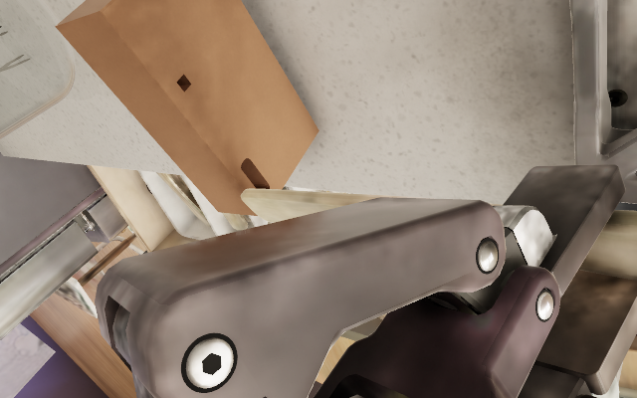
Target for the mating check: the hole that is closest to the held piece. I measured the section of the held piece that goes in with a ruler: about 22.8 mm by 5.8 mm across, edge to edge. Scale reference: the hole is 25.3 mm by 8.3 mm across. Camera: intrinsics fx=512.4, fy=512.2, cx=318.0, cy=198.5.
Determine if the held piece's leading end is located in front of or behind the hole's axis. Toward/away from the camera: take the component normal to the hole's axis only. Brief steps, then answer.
Leading end at (251, 204), hole at (255, 177)
Gap along the axis ≈ 6.3 mm
Pushed straight in, it lands at (243, 203)
Its miss has a component of 10.9 px toward the viewer
Scale that way ≈ 1.36 px/mm
Offset = 10.9 / 1.36 = 8.0 mm
Answer: in front
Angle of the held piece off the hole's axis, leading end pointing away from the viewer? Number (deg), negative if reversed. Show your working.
If it were straight, the held piece would be seen about 44° from end-on
It's seen about 28° from end-on
Its back end leans 44 - 28 = 16° toward the viewer, so its leading end points away from the viewer
Answer: 16
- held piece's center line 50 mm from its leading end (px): (305, 210)
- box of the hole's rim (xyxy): [240, 158, 269, 196]
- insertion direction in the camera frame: [-0.78, -0.05, 0.62]
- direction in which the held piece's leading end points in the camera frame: [-0.58, -0.04, 0.81]
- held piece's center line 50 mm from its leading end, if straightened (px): (328, 210)
